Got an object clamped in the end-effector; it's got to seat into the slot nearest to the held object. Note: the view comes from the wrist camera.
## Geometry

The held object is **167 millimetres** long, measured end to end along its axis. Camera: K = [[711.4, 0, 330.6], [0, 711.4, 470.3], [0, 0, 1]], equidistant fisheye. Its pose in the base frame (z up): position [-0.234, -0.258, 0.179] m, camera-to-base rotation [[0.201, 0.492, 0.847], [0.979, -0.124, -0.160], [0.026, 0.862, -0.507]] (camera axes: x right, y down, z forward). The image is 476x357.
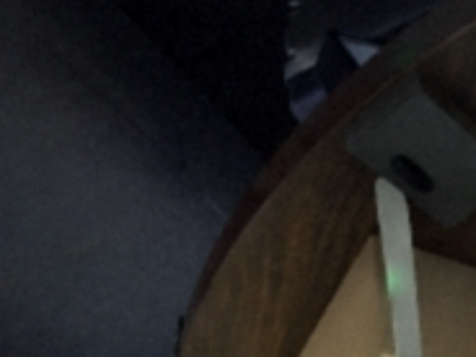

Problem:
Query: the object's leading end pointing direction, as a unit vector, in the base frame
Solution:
[-0.07, 0.02, -1.00]

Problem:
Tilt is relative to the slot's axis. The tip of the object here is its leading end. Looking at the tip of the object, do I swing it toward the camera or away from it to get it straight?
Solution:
Away

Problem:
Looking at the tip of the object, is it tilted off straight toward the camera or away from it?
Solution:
Toward

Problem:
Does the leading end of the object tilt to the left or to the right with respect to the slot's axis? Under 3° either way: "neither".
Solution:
neither

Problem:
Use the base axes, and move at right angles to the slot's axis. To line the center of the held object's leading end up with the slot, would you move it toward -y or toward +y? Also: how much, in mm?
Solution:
8.0 mm +y

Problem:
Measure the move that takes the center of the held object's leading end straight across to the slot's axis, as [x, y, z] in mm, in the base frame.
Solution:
[-3.1, 8.0, 0.0]

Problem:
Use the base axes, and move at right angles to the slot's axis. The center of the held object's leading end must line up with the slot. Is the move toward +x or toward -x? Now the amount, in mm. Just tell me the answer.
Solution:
3.1 mm -x

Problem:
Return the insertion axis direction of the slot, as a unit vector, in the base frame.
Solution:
[0.00, 0.00, -1.00]

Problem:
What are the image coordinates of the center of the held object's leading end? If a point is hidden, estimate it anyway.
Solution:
(390,187)

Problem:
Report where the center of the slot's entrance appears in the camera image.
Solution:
(412,174)

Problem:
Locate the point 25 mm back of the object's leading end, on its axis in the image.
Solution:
(396,238)

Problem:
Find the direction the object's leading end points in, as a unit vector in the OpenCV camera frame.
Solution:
[-0.02, -0.89, 0.45]

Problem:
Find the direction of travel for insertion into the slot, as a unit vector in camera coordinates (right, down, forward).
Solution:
[-0.03, -0.86, 0.51]

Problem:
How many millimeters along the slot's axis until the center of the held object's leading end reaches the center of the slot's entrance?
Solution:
1.4 mm

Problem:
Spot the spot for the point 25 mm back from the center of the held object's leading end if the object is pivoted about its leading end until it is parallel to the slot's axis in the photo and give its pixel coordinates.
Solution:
(396,234)

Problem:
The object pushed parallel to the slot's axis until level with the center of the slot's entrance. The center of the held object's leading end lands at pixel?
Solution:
(389,184)
